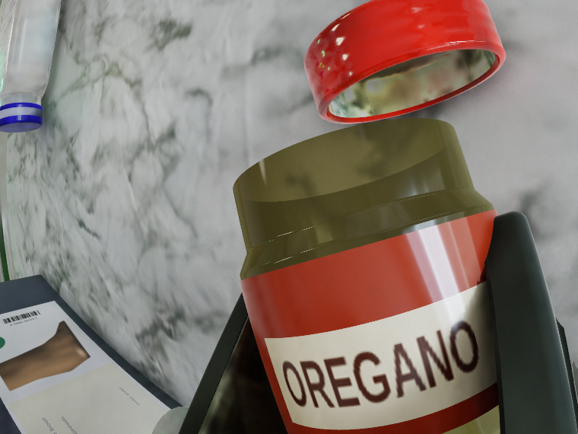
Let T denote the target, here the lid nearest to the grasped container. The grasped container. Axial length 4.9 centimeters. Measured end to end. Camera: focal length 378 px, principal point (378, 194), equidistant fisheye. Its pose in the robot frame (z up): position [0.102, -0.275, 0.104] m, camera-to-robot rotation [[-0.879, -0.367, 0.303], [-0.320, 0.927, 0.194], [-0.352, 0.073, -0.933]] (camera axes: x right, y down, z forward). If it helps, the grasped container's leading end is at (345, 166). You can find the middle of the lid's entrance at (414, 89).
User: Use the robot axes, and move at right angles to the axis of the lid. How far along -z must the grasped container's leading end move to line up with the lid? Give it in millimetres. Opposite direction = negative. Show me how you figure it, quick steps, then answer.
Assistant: Move right ≈ 17.4 mm, along [-0.75, -0.59, -0.29]
Move to the far side ≈ 16.2 mm, along [0.23, 0.18, -0.96]
z: 17.4 × -0.29 + 16.2 × -0.96 = -20.6 mm
Final answer: 20.6
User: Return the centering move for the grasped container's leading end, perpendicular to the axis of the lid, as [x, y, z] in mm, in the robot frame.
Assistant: [-9.4, -7.3, -20.6]
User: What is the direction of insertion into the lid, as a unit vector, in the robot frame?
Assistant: [0.62, -0.79, 0.00]
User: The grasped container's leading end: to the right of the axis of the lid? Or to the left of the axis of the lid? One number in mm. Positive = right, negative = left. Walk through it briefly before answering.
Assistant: Leading end at (345, 166), lid at (414, 89)
Gap along the axis ≈ 14.2 mm
Pushed straight in, it lands at (324, 93)
Its miss has a component of 86.2 px left
Scale that way ≈ 4.95 px/mm
Offset = 86.2 / 4.95 = 17.4 mm
Final answer: -17.4
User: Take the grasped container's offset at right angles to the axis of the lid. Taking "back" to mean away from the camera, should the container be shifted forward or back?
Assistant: back
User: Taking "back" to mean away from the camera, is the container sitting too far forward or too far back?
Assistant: too far forward
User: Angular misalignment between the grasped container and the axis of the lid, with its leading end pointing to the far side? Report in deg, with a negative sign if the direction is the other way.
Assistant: 7
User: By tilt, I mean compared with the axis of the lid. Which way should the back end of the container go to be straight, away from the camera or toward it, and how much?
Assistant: Away from the camera, 7 degrees.
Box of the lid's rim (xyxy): [326, 48, 500, 122]
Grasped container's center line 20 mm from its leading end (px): (376, 277)
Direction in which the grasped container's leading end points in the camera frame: [-0.27, -0.95, 0.16]
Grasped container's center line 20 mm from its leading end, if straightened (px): (379, 275)
